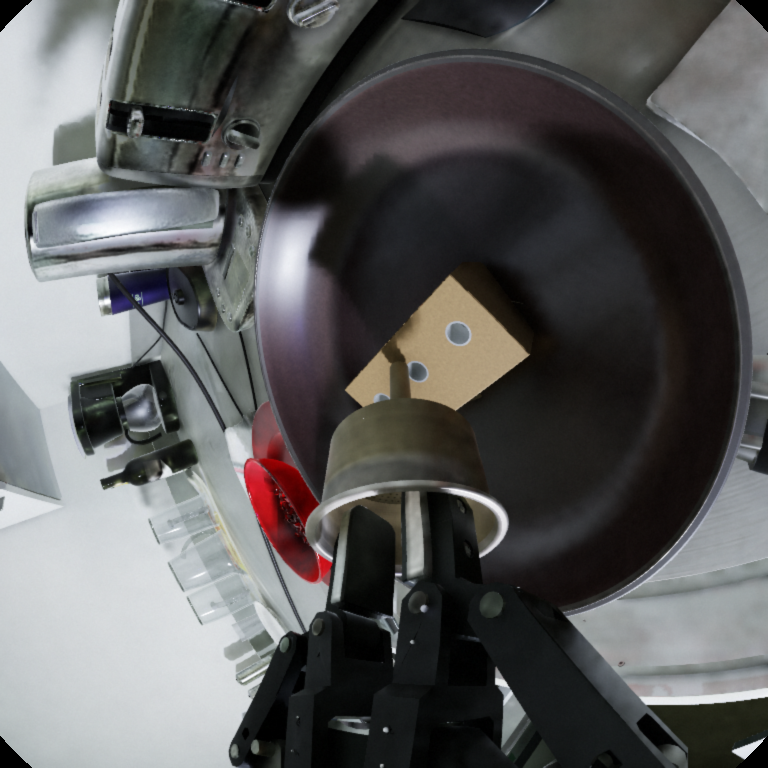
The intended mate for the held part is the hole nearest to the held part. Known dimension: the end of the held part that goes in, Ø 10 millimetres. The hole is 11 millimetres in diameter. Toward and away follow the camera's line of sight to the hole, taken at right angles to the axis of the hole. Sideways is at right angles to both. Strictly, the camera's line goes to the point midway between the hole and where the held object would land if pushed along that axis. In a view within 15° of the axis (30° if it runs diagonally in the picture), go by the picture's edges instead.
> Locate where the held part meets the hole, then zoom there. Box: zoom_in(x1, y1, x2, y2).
zoom_in(330, 310, 450, 430)
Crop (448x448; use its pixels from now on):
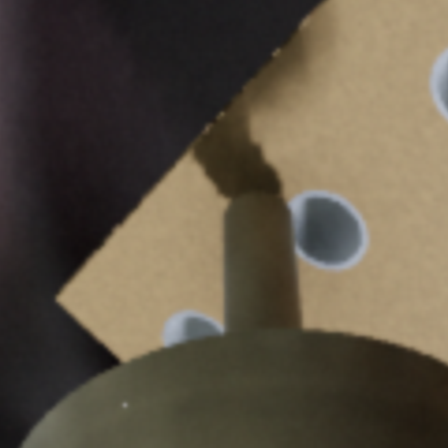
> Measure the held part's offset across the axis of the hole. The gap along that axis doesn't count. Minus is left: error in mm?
-8 mm
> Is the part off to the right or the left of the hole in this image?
The left
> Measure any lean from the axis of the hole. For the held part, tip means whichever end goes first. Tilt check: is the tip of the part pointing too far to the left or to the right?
left
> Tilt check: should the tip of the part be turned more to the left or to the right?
right
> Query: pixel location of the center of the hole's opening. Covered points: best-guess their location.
[324, 230]
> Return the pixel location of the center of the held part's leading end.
[257, 221]
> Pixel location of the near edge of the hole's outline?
[344, 206]
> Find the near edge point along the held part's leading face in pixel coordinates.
[275, 195]
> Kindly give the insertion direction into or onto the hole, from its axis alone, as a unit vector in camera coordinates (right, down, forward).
[0.43, -0.51, 0.75]
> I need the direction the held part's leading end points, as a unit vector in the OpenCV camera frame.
[0.00, -0.63, 0.78]
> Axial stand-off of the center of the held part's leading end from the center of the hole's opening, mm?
5 mm
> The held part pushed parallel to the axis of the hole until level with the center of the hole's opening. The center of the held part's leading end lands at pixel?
[271, 204]
